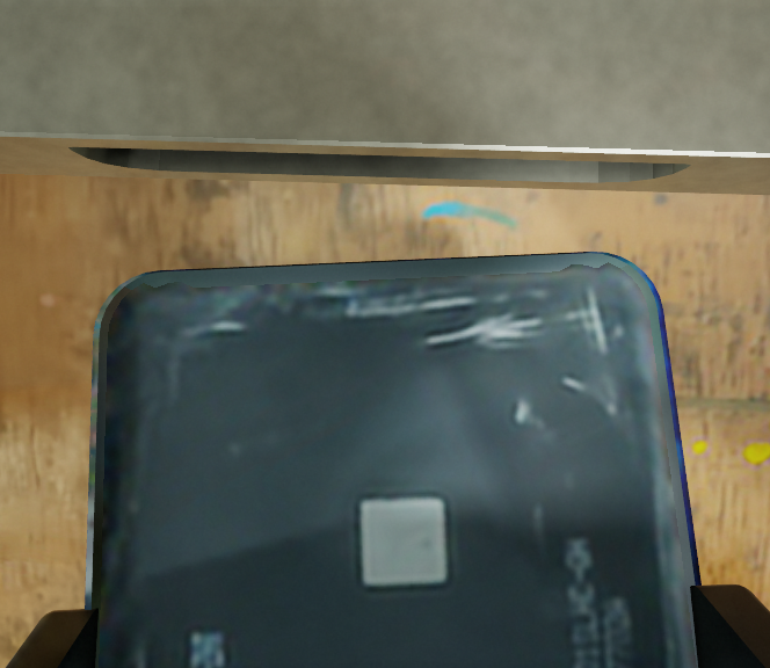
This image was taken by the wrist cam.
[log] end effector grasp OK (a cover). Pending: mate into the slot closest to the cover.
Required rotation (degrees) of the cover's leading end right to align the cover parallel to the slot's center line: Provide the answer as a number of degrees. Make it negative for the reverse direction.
4

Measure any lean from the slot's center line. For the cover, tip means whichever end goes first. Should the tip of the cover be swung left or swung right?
It should be swung right.

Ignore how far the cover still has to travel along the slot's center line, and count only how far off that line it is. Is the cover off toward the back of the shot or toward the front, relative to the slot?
Toward the back

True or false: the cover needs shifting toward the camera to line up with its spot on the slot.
True

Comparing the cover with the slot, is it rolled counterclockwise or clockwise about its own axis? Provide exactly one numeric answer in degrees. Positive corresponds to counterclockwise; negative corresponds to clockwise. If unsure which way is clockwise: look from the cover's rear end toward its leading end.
-1

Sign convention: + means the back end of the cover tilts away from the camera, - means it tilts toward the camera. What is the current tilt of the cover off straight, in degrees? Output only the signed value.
-9

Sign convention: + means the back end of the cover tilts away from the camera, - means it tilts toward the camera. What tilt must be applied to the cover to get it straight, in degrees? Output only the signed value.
+9
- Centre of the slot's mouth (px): (379, 166)
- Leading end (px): (376, 265)
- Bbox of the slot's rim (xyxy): [78, 147, 690, 182]
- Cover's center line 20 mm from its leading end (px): (384, 403)
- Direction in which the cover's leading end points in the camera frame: [-0.05, -0.97, 0.23]
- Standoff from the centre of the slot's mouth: 14 mm
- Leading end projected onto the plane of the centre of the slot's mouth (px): (379, 169)
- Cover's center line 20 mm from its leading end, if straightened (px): (373, 405)
